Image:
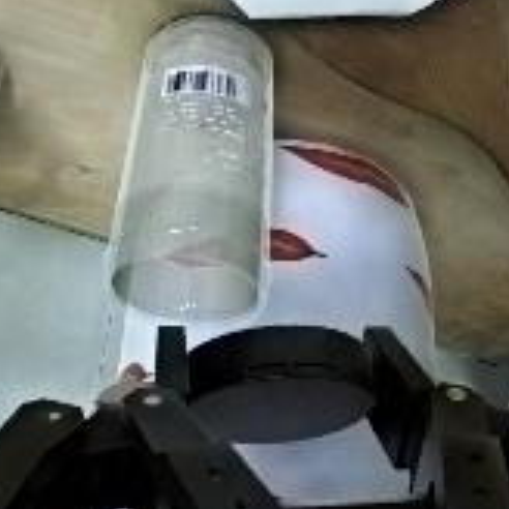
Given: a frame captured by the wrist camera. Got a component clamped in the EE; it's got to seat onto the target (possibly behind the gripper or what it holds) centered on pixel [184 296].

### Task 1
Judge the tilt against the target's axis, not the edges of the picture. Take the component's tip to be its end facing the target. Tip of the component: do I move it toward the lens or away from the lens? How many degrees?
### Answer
Toward the lens, 3°
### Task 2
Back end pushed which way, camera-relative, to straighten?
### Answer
Away from the camera.
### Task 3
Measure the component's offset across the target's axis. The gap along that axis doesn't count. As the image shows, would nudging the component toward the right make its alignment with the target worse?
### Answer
Yes
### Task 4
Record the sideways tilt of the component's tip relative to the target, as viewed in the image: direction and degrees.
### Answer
Left, 7°
